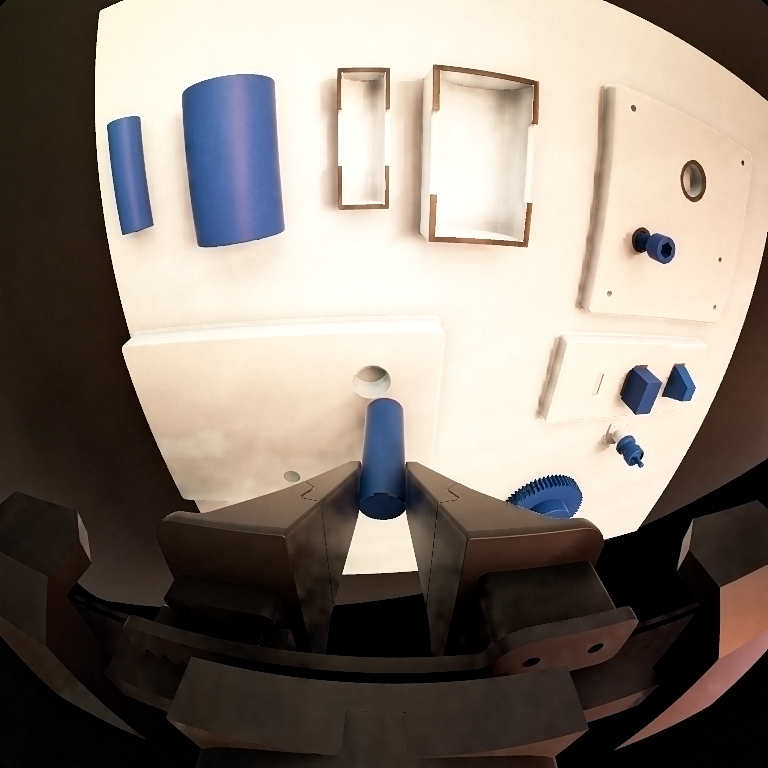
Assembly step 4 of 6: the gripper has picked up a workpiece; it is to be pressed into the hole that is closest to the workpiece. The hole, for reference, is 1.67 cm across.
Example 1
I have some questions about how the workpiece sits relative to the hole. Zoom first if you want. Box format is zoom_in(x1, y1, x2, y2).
zoom_in(260, 320, 450, 510)
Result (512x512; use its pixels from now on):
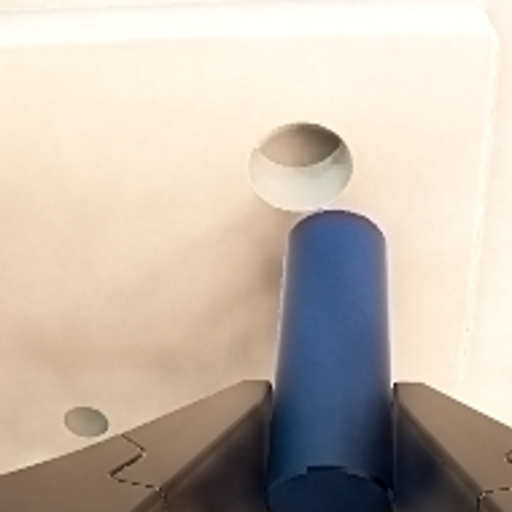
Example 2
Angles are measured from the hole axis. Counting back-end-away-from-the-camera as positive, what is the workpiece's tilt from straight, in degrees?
4 degrees
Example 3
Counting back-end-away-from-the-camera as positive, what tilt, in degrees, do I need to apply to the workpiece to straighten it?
-4 degrees
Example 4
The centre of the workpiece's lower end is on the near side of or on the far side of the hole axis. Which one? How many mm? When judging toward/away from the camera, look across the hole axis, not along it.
8.0 mm to the far side
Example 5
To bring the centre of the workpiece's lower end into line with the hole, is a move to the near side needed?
Yes
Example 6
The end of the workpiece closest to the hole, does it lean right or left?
It leans right.
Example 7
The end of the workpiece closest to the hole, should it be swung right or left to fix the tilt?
It should be swung left.
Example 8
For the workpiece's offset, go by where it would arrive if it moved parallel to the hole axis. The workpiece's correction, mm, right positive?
-4.5 mm
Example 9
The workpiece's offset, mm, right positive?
4.5 mm
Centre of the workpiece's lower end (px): [336, 247]
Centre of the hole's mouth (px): [300, 168]
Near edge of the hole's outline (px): [296, 123]
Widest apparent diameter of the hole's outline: 103 px
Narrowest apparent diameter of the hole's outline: 87 px
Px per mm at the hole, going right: 6.1
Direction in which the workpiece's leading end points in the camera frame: [0.02, -0.59, 0.80]
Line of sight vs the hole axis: 32°
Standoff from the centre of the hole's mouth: 11.7 mm
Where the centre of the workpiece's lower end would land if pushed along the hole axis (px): [331, 205]
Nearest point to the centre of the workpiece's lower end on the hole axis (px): [303, 208]
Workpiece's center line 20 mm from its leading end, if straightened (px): [346, 330]
